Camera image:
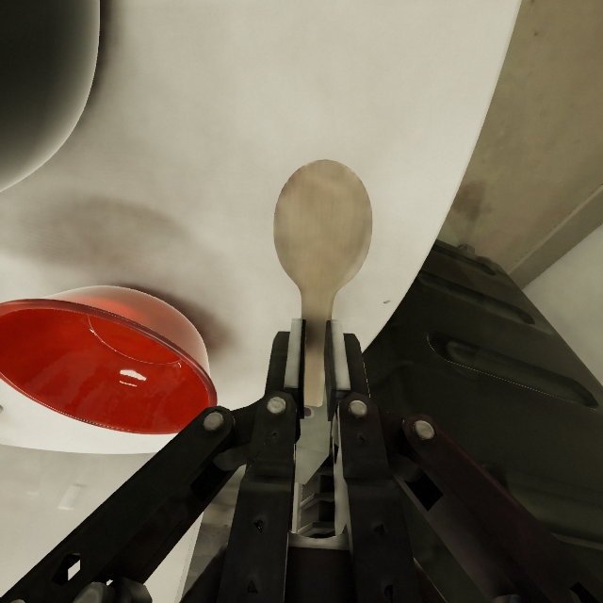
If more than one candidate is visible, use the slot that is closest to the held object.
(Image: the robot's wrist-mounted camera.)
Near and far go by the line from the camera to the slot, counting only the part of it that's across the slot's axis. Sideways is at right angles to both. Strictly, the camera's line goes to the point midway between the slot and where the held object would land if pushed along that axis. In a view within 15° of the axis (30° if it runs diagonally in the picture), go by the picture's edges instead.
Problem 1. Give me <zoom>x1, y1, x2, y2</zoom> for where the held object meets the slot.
<zoom>270, 340, 370, 440</zoom>
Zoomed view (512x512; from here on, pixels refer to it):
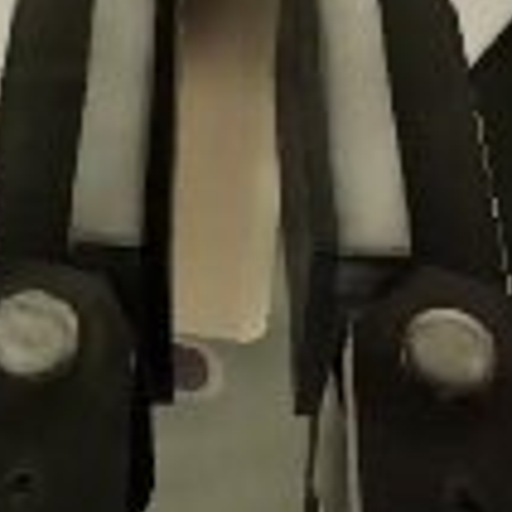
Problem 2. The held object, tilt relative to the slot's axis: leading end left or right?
Right
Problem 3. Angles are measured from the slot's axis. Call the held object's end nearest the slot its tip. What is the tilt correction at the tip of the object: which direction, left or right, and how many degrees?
Left, 13°
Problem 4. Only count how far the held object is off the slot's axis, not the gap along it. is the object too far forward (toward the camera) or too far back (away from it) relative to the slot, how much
too far forward, 3.6 mm
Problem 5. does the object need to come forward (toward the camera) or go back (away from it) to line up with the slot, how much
back, 3.6 mm
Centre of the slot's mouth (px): [153, 359]
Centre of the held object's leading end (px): [204, 322]
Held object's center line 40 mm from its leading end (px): [218, 99]
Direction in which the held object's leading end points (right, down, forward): [-0.01, 0.77, 0.63]
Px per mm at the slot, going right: 8.1
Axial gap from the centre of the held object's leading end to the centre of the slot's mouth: 18.5 mm
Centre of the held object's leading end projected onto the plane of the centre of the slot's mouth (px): [165, 398]
